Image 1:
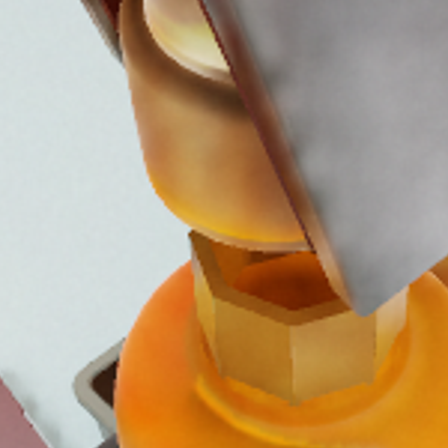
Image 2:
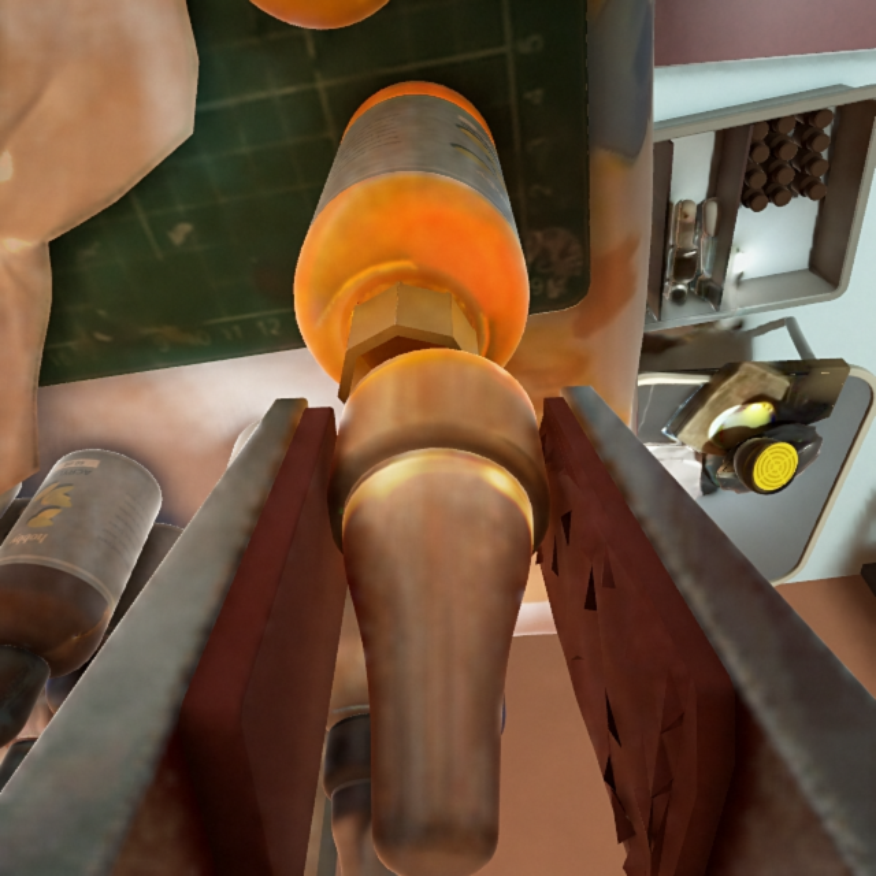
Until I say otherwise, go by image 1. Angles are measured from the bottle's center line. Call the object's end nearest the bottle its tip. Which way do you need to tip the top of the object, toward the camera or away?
away
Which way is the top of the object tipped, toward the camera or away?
toward
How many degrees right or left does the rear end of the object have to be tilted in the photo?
3° right.
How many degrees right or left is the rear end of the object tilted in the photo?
3° left.
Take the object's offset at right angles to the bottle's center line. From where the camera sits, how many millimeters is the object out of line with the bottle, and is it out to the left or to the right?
0.7 mm, to the left
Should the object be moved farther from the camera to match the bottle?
No
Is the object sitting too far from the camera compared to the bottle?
Yes
